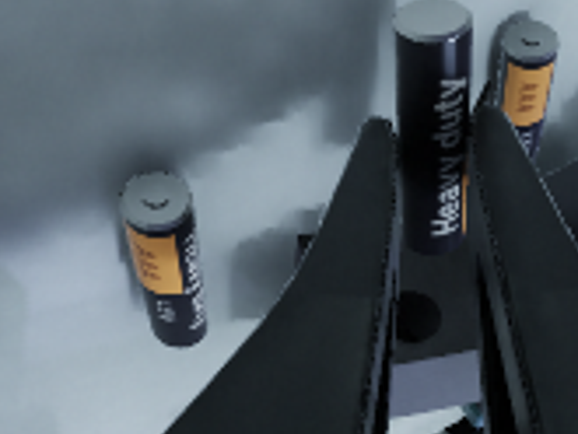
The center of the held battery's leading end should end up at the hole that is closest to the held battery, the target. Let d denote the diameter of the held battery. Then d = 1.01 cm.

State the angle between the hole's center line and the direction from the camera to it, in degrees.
28
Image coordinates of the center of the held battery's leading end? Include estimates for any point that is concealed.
(432, 237)
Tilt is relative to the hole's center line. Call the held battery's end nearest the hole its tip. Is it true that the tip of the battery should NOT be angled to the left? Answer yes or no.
no
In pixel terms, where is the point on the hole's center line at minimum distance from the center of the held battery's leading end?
(431, 264)
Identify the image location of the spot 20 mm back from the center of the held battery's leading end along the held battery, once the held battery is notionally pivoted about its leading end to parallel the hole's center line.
(457, 165)
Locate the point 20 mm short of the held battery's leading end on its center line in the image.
(433, 152)
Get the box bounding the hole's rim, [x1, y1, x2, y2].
[380, 291, 441, 342]
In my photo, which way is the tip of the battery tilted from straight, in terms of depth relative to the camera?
Toward the camera
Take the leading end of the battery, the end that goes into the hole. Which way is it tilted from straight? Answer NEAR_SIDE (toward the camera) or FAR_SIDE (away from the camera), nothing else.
NEAR_SIDE
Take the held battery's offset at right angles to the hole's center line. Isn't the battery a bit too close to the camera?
No
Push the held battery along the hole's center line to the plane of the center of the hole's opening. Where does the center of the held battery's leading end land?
(413, 291)
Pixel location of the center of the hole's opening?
(411, 316)
